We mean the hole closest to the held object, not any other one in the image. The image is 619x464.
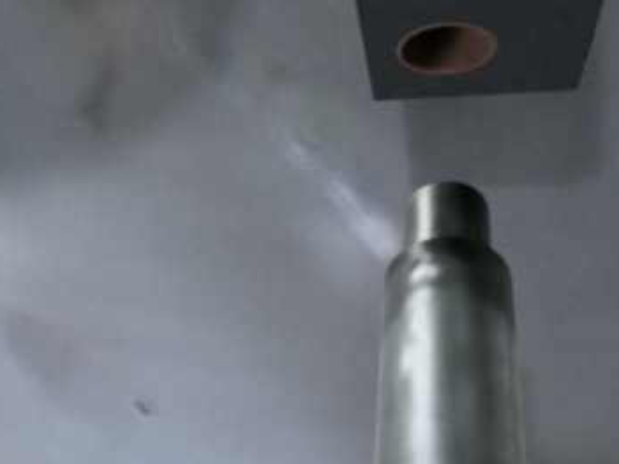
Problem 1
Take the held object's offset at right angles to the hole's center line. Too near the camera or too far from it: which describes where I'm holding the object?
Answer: Too far from it.
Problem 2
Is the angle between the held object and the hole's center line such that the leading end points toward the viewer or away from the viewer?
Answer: Away
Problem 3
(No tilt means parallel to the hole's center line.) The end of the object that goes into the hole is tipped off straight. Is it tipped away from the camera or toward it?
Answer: away
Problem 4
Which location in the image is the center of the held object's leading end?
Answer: (446, 216)
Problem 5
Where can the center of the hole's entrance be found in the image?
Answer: (446, 50)
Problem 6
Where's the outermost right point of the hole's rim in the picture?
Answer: (491, 47)
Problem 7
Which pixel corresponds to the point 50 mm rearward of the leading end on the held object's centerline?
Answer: (449, 423)
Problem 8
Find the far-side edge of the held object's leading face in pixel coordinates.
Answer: (446, 248)
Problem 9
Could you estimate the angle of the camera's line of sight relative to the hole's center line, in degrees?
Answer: 62 degrees
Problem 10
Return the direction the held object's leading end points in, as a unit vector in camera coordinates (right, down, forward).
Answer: [0.07, -0.80, 0.60]
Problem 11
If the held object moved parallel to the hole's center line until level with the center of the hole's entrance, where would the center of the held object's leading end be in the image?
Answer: (445, 54)
